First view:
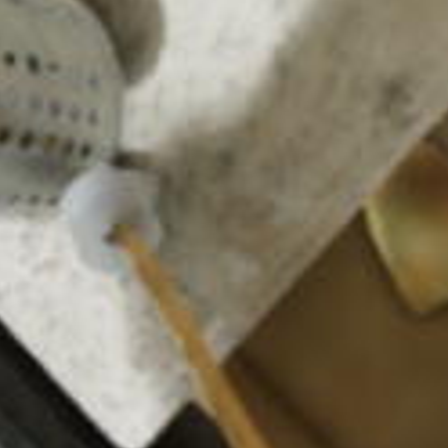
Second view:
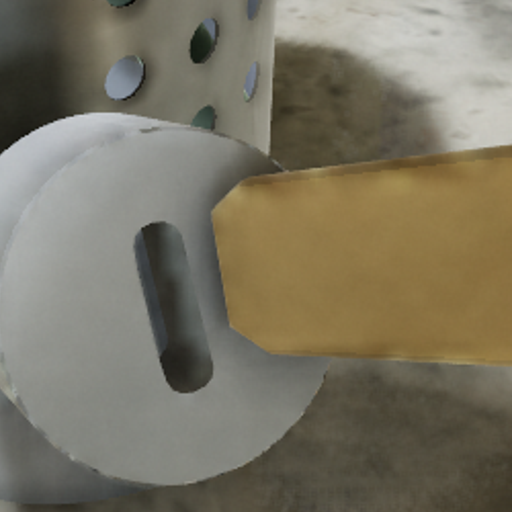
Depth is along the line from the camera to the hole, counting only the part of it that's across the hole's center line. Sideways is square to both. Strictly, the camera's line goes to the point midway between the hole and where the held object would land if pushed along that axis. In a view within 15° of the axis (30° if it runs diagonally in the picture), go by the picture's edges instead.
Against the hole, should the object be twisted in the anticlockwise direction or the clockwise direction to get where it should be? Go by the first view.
anticlockwise
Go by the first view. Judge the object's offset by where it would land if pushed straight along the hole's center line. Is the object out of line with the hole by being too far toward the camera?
Yes
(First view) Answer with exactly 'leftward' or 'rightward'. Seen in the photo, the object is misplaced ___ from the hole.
rightward
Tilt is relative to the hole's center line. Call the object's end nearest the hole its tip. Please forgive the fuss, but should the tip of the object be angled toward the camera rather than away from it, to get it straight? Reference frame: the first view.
Yes
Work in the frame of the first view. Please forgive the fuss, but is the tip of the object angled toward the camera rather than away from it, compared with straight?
No
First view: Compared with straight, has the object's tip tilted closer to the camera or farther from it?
Farther from the camera.
